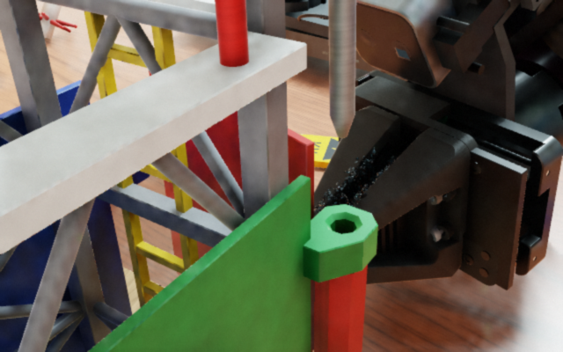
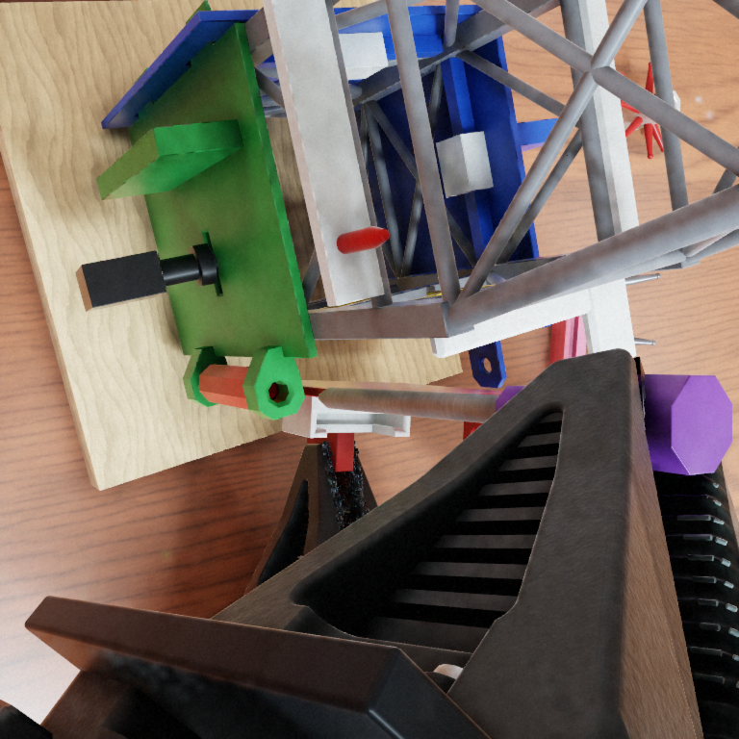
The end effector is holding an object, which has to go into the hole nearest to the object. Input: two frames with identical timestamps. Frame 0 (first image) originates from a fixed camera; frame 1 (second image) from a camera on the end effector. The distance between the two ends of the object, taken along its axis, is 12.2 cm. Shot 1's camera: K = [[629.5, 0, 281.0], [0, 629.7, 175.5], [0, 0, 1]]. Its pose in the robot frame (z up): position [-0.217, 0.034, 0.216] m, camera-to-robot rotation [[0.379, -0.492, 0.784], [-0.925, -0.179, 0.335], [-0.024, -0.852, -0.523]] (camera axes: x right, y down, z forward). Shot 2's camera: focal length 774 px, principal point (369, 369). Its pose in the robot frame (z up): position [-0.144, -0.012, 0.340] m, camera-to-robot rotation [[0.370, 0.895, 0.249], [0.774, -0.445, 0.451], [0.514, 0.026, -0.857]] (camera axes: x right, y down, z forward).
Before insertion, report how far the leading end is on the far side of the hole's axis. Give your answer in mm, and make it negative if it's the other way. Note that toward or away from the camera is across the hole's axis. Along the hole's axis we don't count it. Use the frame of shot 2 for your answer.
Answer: 1.6
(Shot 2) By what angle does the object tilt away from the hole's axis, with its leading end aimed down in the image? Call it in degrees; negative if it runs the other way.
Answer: 1
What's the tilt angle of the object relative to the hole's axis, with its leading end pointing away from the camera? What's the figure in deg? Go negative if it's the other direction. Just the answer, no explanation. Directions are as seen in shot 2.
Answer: -1
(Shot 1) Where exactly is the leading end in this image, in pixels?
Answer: (342, 136)
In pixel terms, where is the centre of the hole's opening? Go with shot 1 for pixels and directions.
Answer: (343, 222)
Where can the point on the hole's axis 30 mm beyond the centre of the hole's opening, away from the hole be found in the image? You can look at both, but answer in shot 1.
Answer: (347, 119)
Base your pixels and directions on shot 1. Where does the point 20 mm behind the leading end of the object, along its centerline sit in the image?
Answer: (342, 58)
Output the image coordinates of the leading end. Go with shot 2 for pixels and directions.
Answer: (321, 397)
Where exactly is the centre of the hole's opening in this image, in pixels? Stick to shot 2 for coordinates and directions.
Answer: (280, 391)
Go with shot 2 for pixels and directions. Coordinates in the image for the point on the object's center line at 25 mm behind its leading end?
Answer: (367, 400)
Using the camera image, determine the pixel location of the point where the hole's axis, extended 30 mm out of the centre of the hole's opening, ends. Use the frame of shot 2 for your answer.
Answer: (325, 397)
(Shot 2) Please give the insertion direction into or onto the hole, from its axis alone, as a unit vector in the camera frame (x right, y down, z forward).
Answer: [-0.51, -0.03, 0.86]
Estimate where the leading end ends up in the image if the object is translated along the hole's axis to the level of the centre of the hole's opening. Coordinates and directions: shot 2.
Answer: (284, 392)
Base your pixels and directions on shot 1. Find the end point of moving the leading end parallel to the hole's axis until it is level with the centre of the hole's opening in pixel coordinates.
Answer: (339, 220)
